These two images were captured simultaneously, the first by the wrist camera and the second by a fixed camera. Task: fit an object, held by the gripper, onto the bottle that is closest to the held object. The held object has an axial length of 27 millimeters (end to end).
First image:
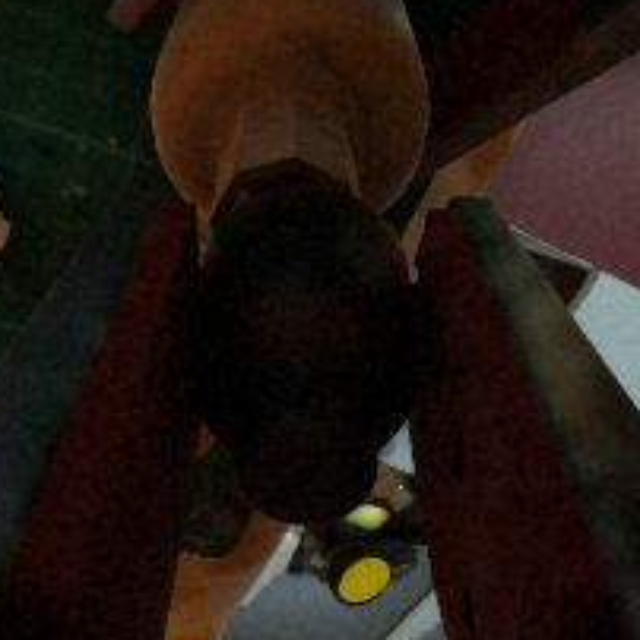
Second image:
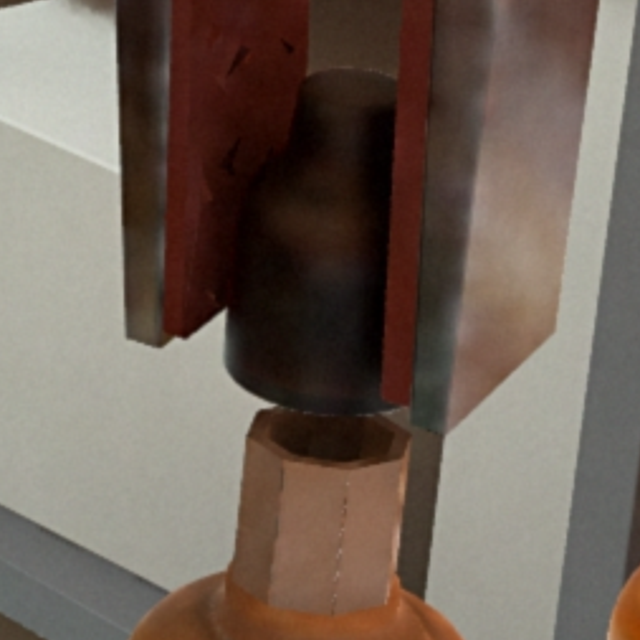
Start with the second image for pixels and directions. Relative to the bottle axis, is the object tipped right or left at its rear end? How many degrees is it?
left, 1°
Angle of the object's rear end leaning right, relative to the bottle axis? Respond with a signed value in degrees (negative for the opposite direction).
-1
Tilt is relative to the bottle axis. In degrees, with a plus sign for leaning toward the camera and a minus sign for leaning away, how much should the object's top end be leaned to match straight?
-3°
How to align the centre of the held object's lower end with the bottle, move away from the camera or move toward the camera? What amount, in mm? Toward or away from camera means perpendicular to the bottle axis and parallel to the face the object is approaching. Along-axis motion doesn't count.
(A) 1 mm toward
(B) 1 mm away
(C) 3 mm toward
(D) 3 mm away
C
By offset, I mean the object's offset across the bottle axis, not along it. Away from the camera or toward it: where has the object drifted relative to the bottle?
Away from it
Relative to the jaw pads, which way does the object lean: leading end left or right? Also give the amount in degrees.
0°
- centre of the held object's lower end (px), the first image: (304, 278)
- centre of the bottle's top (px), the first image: (287, 227)
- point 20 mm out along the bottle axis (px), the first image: (283, 354)
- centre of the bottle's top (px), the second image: (329, 433)
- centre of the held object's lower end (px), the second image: (331, 368)
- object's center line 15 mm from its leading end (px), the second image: (344, 214)
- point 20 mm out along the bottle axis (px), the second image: (352, 224)
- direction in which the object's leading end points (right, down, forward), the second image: [-0.11, 0.90, 0.41]
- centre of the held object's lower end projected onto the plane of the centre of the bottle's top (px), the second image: (326, 419)
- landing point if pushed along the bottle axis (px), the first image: (304, 251)
